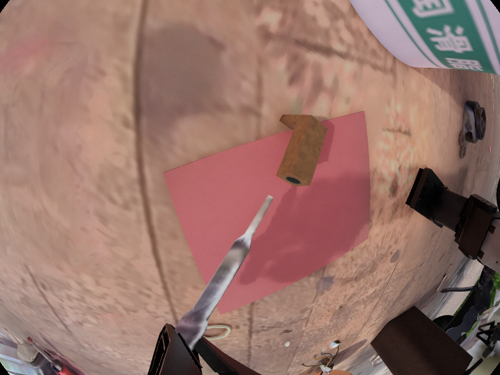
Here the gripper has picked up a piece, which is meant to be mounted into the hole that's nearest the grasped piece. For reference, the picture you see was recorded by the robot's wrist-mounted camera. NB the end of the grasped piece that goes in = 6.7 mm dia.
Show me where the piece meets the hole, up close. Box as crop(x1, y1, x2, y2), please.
crop(220, 160, 330, 270)
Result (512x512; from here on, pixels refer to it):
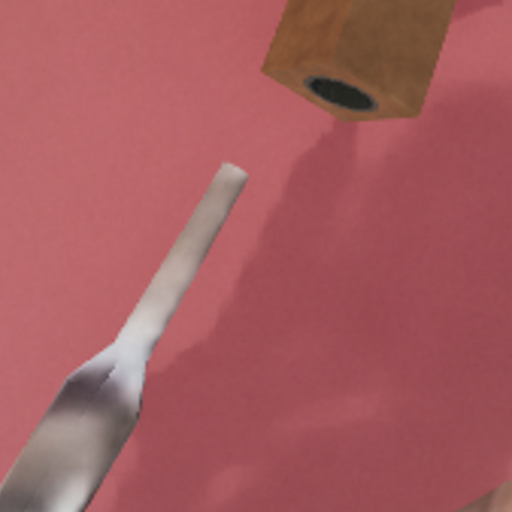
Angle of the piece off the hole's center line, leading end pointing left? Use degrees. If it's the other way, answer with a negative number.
-8
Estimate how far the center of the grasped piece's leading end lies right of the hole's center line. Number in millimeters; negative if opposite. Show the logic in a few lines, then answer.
Leading end at (236, 169), hole at (340, 94)
Gap along the axis ≈ 15.4 mm
Pushed straight in, it lands at (276, 68)
Its miss has a component of 69.9 px left
Scale that way ≈ 7.22 px/mm
Offset = 69.9 / 7.22 = 9.7 mm
Final answer: -9.7
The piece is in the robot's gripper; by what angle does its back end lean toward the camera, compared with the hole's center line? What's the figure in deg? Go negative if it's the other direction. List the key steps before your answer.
If it were straight, the piece would be seen about 78° from end-on
It's seen about 78° from end-on
Its back end leans 78 - 78 = 0°
Final answer: 0
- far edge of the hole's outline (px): (336, 103)
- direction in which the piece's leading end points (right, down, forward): [0.50, -0.84, 0.19]
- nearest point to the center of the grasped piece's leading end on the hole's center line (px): (303, 196)
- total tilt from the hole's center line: 8 degrees
